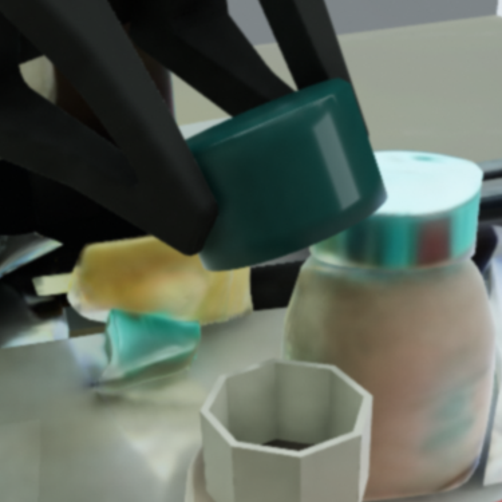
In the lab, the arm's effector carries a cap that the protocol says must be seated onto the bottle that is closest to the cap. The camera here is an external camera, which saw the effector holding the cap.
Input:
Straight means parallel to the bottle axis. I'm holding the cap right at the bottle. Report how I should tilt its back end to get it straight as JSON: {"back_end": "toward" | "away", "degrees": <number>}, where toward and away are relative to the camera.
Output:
{"back_end": "toward", "degrees": 12}
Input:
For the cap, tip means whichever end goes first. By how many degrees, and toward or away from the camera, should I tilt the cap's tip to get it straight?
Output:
12 degrees, away from the camera.
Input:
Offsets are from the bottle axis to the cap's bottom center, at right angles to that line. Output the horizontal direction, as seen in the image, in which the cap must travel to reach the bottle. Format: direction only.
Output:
left
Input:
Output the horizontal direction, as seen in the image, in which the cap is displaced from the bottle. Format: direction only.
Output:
right
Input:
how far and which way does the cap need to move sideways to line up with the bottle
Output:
1.3 mm left
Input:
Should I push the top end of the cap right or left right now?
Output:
Right
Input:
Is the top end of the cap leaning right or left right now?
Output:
Left
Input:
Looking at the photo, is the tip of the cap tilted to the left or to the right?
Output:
To the right.
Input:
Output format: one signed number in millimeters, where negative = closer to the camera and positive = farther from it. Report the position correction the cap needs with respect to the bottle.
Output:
-23.9
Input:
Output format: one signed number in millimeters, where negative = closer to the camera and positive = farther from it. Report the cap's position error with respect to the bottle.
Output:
23.9
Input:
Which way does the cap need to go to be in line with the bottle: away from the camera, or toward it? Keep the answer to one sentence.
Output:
It needs to go toward the camera.
